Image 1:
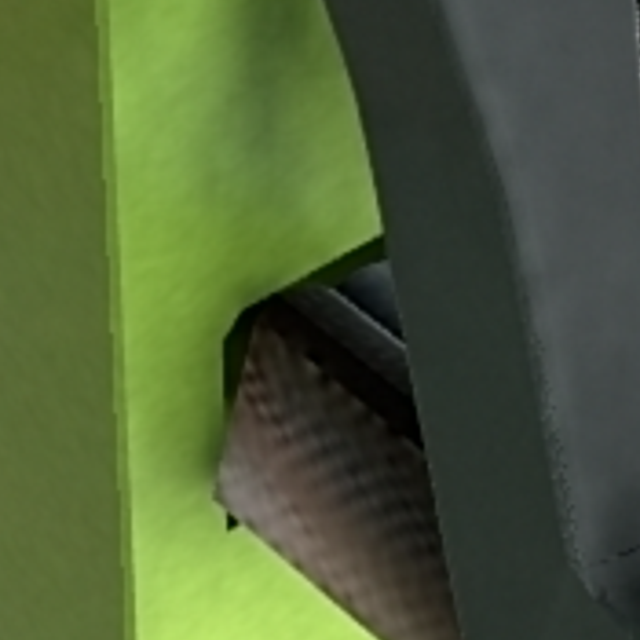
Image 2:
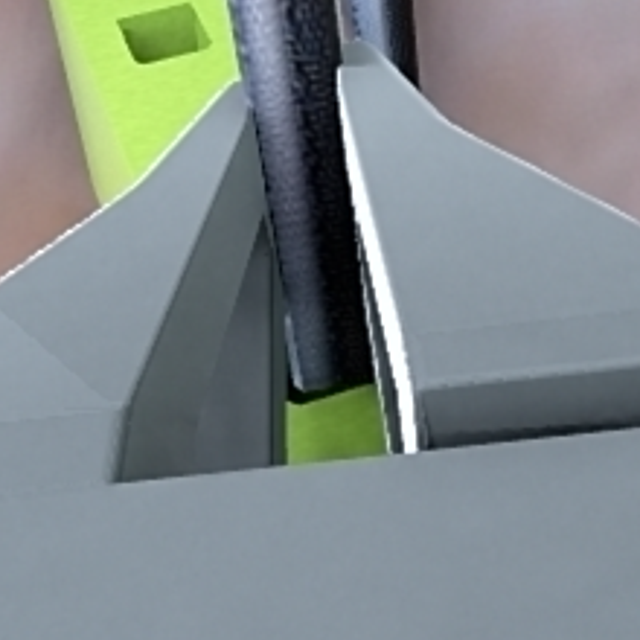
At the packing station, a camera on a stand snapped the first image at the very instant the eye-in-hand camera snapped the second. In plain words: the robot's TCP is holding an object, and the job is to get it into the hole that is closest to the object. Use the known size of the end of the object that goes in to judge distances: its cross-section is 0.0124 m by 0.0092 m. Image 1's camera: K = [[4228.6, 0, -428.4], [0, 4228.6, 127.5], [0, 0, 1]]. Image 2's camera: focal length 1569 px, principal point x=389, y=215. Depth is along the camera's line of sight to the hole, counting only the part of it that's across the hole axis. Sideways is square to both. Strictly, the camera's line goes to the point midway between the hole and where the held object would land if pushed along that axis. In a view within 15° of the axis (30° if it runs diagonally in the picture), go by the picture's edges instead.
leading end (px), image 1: x=310, y=376
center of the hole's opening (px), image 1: x=319, y=376
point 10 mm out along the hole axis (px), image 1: x=456, y=498
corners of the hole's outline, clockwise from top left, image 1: x=221, y=320, x=414, y=214, x=410, y=428, x=226, y=532
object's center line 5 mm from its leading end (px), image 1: x=380, y=434
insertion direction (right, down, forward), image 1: [-0.52, -0.53, 0.68]
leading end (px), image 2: x=336, y=349
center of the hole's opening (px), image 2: x=319, y=350
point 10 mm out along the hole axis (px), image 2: x=309, y=279
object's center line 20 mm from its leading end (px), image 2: x=315, y=203
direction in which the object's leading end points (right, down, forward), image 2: [0.08, 0.78, 0.62]
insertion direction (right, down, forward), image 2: [0.08, 0.79, 0.60]
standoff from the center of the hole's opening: 1 mm
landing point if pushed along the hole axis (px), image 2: x=337, y=357
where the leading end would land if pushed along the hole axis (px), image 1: x=295, y=362

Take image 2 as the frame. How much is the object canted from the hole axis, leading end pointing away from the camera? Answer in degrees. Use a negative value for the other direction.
1

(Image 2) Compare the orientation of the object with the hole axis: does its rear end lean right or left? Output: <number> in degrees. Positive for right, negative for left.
-1

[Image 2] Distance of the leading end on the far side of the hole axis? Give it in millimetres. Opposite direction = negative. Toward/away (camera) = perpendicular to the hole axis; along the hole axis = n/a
-2

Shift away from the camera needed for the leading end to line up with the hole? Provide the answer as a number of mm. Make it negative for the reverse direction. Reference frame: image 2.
2

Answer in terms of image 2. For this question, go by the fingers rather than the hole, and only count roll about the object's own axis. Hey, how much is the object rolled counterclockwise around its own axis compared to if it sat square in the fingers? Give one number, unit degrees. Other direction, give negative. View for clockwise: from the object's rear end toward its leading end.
0

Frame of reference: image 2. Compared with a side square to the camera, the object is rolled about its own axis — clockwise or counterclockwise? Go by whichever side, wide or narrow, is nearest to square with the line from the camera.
clockwise

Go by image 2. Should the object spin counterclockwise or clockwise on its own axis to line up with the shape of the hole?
counterclockwise

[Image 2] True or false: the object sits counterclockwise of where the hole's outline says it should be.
False.
